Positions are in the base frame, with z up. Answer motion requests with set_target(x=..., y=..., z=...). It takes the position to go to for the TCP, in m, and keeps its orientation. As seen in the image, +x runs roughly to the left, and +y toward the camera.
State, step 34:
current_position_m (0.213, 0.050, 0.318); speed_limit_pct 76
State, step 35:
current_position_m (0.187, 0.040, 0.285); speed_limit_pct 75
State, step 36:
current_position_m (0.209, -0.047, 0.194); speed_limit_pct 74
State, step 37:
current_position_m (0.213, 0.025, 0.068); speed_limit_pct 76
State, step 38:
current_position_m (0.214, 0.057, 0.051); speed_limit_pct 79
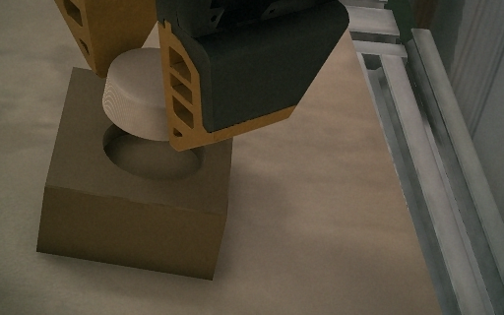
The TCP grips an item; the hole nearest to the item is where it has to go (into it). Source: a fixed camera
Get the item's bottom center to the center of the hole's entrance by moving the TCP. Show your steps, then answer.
Now at (0.214, 0.057, 0.051)
Move by (-0.003, -0.004, -0.020)
x: 0.214 - 0.003 = 0.211
y: 0.057 - 0.004 = 0.053
z: 0.051 - 0.020 = 0.031
Final answer: set_target(x=0.211, y=0.053, z=0.031)

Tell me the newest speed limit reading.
79%

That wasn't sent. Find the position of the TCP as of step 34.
(0.213, 0.050, 0.318)
